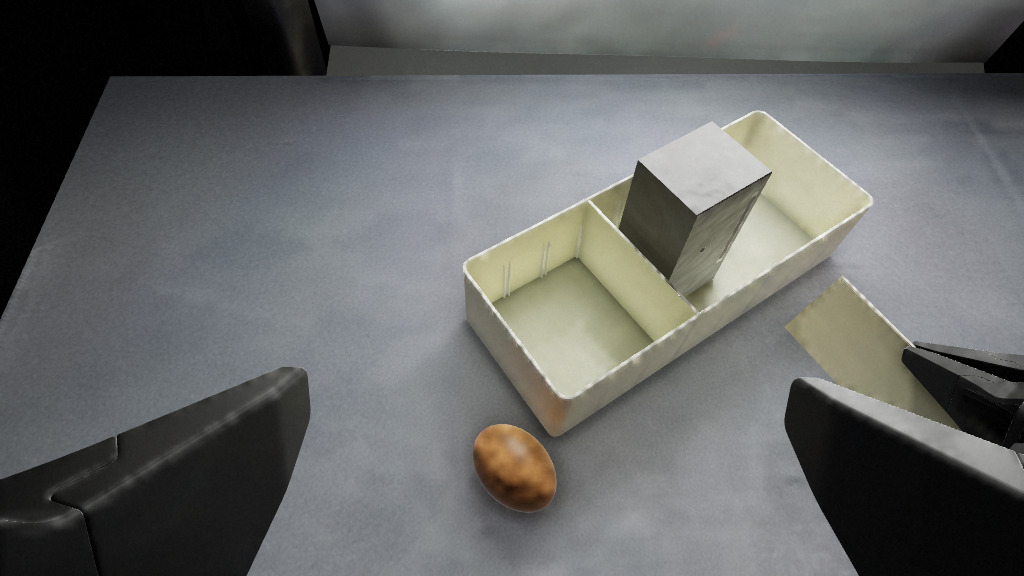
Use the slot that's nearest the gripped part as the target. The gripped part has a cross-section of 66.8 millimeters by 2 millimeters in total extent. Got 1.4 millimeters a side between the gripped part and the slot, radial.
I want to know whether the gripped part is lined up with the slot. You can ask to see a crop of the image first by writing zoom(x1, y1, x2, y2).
zoom(680, 90, 1020, 430)
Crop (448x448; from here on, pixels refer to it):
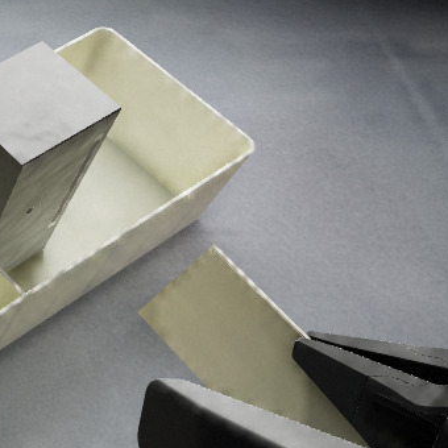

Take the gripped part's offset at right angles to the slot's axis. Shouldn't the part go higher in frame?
Yes

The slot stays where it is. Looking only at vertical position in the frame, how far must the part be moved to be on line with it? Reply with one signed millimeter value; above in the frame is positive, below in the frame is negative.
+1.5 mm

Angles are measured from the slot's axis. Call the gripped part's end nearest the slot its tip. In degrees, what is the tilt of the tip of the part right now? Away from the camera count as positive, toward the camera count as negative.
-4°

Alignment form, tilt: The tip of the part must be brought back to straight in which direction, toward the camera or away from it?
The tip must be brought back 4° away from the camera.

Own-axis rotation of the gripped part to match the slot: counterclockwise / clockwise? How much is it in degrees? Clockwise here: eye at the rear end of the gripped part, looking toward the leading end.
5° counterclockwise

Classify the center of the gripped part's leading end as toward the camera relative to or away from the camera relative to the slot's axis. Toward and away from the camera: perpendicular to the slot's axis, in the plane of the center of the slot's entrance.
Away

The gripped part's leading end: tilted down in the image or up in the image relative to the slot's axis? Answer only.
Up

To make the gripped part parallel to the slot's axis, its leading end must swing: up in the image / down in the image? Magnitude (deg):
3° down
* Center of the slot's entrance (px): (73, 184)
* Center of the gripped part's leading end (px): (173, 280)
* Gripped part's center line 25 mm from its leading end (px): (210, 318)
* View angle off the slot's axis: 74°
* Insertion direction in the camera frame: [-0.56, -0.71, 0.43]
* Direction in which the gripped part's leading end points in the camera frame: [-0.56, -0.75, 0.35]
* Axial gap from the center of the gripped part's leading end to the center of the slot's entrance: 68.4 mm
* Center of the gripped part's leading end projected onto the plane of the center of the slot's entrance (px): (74, 189)
